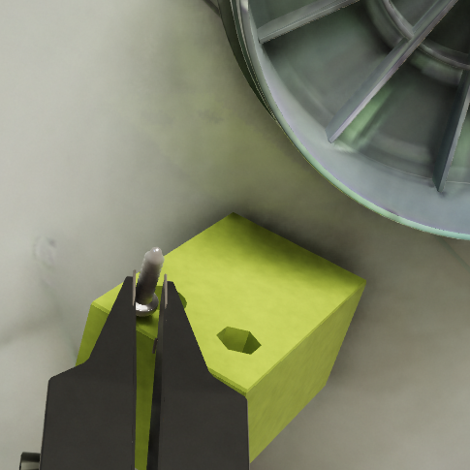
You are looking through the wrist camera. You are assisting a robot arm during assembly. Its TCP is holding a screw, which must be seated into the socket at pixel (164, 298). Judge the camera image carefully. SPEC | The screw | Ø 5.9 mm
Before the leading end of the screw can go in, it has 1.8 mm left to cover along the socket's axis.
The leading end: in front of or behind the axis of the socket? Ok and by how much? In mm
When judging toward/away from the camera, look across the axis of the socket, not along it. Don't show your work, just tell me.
in front, 7.8 mm
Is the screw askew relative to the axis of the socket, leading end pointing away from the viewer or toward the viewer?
away
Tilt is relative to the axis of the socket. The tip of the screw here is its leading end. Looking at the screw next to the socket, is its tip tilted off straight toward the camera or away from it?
Its tip is tilted off away from the camera.
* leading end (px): (139, 307)
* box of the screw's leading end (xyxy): [122, 294, 156, 320]
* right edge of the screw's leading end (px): (156, 312)
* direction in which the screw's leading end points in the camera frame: [-0.21, 0.68, 0.70]
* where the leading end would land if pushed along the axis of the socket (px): (137, 315)
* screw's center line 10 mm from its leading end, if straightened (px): (153, 259)
